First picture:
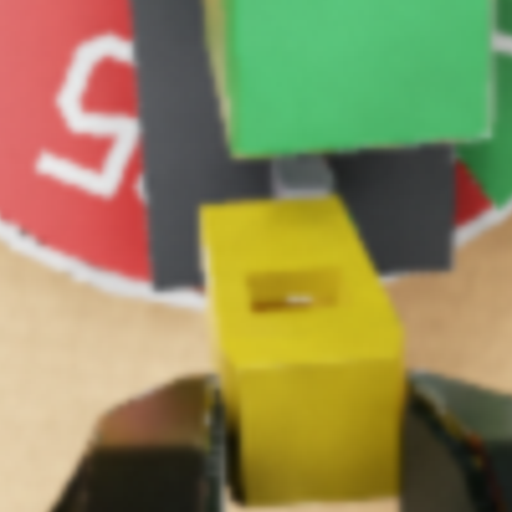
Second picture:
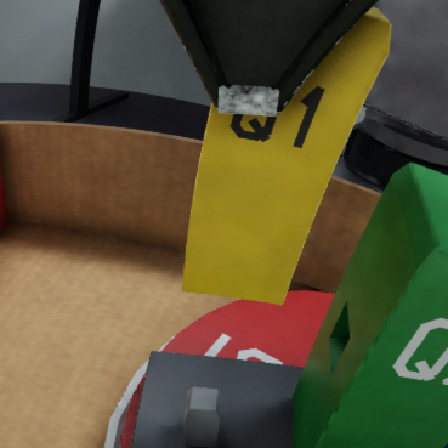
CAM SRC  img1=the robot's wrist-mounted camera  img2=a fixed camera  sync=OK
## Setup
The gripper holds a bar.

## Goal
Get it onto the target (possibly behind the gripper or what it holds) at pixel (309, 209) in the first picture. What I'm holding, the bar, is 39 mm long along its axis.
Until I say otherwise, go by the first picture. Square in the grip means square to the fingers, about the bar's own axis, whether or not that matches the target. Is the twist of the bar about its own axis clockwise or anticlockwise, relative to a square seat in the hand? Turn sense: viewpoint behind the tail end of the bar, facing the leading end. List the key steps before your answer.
Across its leading end, its midline runs from (204, 270) to (340, 260)
Square in the fingers, that would run from (203, 268) to (340, 263)
So it's rolled about 2° anticlockwise
So: Anticlockwise
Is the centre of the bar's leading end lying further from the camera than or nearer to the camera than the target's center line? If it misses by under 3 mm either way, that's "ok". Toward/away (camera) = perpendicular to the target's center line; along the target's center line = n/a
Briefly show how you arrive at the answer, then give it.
The first picture: leading end at (272, 265), target at (309, 209)
The second picture: leading end at (238, 266), target at (203, 398)
Let g be the gap along the axis, d the offset away from the first picture's camera, and s the offset to the right in the first picture
s ≈ -5.7 mm
In the first picture it looks 4.1 mm out along the axis: 0.32 g + 0.95 d + 0.05 s = 4.1
In the second picture it looks 19.4 mm out along the axis: 0.56 g - 0.17 d - 0.81 s = 19.4
Solving: g = 25.2 mm, d = -3.9 mm
So: Nearer
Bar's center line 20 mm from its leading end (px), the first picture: (293, 340)
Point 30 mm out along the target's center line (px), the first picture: (342, 299)
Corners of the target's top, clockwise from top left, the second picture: (190, 384), (221, 386), (218, 413), (186, 410)
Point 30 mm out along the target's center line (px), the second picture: (220, 266)
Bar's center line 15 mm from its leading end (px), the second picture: (260, 178)
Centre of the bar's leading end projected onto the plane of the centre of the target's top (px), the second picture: (219, 371)
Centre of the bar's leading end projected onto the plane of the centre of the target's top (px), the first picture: (254, 194)
